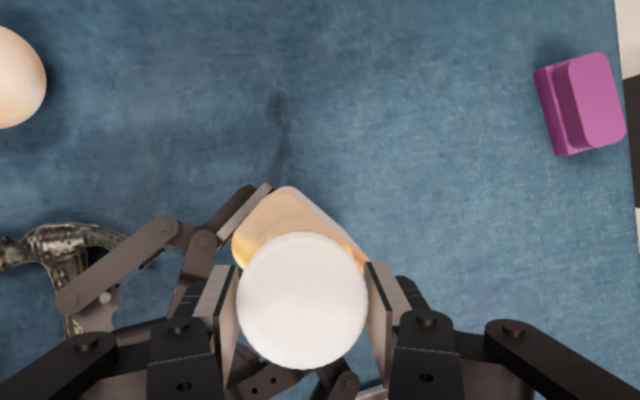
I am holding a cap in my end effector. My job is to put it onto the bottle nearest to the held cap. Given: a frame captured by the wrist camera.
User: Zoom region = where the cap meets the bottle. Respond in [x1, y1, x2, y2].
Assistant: [200, 140, 430, 370]
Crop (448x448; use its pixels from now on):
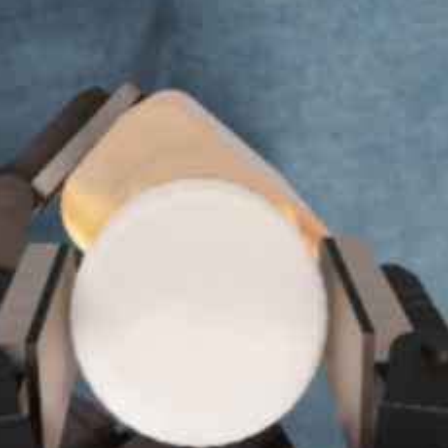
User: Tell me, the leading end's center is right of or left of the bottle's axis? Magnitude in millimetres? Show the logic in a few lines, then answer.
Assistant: Leading end at (199, 298), bottle at (201, 264)
Gap along the axis ≈ 19.7 mm
Pushed straight on, it lands at (198, 274)
Its miss has a component of 3.4 px left
Scale that way ≈ 5.23 px/mm
Offset = 3.4 / 5.23 = 0.7 mm
Answer: 0.7 mm left
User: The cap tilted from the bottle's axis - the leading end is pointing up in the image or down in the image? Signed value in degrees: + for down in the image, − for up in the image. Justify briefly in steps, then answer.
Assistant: Leading end at (199, 298)
10 mm back along its center line: (199, 311)
If it were straight, that would be at (199, 313)
The difference has a component of 1.6 px up in the image
At about 6.19 px/mm, that's 1.6 / 6.19 = 0.3 mm
Its tail end leans asin(0.3 / 10) = 2° that way, so its leading end points down in the image
Answer: 2
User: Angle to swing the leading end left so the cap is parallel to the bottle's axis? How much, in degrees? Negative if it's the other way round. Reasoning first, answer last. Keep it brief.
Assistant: Leading end at (199, 298)
10 mm back along its center line: (199, 311)
If it were straight, that would be at (199, 313)
The difference has a component of 0.2 px left
At about 6.26 px/mm, that's 0.2 / 6.26 = 0.0 mm
Its tail end leans asin(0.0 / 10) = 0° that way
Answer: 0
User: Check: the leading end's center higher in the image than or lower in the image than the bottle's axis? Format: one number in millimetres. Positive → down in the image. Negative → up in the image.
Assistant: 2.0
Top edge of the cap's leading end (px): (199, 178)
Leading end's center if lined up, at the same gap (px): (203, 287)
